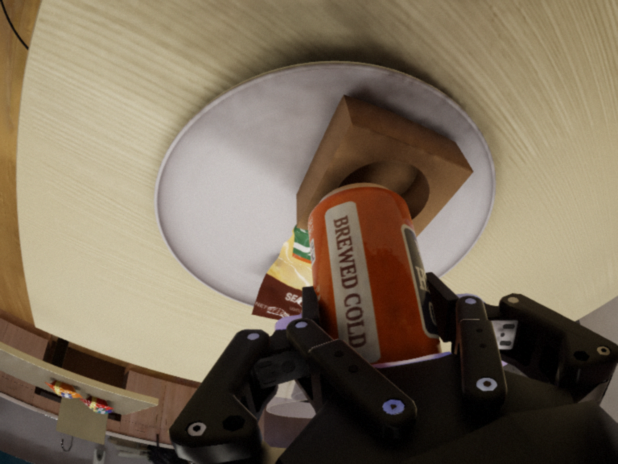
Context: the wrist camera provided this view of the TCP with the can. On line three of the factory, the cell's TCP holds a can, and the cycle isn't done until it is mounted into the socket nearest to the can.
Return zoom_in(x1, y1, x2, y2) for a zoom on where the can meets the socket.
zoom_in(200, 80, 510, 390)
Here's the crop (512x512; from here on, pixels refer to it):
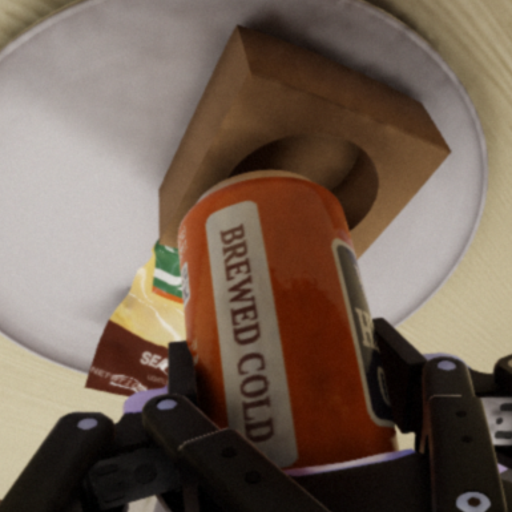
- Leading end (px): (257, 210)
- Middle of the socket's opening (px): (301, 198)
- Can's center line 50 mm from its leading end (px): (281, 345)
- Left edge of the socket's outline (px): (223, 216)
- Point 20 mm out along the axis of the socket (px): (312, 239)
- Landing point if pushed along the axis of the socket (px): (255, 201)
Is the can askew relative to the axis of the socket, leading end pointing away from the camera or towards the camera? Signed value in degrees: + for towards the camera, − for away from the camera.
10
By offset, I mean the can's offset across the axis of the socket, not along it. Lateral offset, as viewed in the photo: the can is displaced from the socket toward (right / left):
Left
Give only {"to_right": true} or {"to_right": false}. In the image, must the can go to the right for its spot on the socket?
{"to_right": true}
